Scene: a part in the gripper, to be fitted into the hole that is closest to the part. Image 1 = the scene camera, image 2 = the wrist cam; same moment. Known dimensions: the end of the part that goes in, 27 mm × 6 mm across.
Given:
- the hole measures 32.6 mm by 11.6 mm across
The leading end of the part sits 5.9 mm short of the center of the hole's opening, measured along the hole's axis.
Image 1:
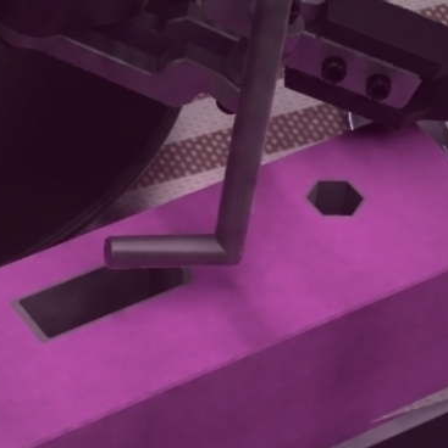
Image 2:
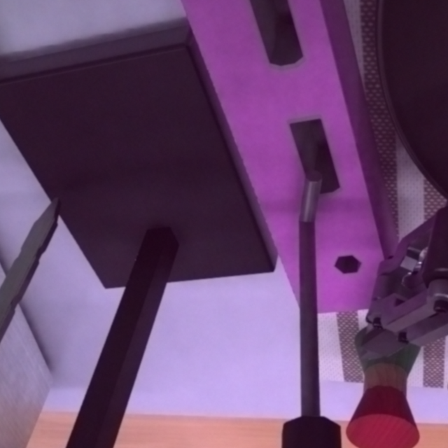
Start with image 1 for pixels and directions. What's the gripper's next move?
Tilt the part's rear end 3 degrees to the left and 9 degrees toward the viewer, pivoting on its leading end. Roll it 21 degrees anticlockwise, as seen from its rear end. Shift the part 12.6 mm to the left and 3.1 mm toward the viewer. Then slide it straight in.
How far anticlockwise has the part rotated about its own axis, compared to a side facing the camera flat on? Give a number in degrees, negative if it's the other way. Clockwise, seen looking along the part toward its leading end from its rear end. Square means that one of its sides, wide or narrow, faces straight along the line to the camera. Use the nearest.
19
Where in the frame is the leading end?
(173, 263)
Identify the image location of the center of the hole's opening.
(105, 290)
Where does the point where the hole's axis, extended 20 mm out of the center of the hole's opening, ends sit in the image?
(110, 215)
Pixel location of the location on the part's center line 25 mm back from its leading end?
(191, 155)
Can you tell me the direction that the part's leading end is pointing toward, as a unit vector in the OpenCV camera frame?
[-0.13, 0.81, 0.58]
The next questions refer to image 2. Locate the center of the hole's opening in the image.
(316, 158)
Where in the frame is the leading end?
(309, 196)
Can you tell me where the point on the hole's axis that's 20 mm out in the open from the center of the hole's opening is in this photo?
(310, 193)
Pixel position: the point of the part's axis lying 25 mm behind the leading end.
(310, 247)
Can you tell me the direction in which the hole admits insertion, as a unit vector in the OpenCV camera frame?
[0.14, -0.75, 0.65]
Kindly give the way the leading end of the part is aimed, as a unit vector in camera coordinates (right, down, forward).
[0.01, -0.82, 0.57]
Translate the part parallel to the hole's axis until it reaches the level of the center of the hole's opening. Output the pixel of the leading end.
(311, 186)
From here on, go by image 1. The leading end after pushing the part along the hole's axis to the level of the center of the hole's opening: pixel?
(171, 285)
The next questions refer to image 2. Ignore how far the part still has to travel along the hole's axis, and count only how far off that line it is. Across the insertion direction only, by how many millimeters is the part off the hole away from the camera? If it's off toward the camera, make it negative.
+13.0 mm
